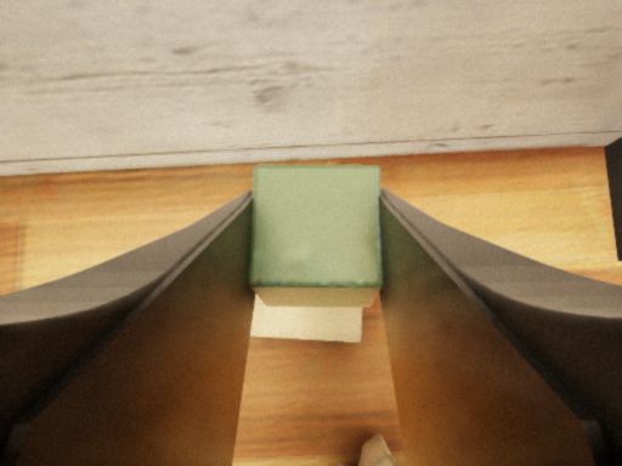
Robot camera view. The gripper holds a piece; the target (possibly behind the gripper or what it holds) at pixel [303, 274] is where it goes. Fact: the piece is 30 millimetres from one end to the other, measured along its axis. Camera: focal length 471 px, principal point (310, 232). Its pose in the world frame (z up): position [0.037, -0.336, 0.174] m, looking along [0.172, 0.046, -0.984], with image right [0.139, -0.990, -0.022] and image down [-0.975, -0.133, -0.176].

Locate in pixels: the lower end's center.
(318, 255)

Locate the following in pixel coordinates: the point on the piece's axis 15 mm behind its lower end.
(317, 241)

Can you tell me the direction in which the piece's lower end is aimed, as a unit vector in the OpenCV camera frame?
[0.03, 0.29, 0.96]

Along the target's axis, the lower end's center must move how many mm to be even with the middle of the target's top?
Can't tell exactly from nearly end-on: about 23 to 41 mm. A look from the side would help.

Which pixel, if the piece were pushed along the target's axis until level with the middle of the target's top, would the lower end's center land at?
(319, 267)

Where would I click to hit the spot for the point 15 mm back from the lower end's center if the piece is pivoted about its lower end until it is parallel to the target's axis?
(318, 248)

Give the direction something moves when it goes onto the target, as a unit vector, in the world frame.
[0.00, 0.00, -1.00]

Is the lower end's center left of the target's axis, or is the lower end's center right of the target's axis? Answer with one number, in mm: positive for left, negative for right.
-5.4

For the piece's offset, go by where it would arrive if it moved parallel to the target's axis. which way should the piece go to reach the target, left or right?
left

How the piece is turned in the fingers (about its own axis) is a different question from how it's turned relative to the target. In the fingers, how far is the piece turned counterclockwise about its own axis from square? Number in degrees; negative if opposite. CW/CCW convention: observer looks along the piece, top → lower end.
-1

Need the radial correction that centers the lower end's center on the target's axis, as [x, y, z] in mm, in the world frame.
[-3.1, 5.1, 0.0]

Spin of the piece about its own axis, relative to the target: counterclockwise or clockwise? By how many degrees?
Counterclockwise, 2°

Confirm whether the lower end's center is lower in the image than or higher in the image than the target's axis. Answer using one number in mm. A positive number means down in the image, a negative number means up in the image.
-2.4

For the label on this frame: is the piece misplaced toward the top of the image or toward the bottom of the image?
Top

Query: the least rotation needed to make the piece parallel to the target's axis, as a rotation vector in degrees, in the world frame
[1, -7, 0]

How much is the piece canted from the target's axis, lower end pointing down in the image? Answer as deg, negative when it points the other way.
7
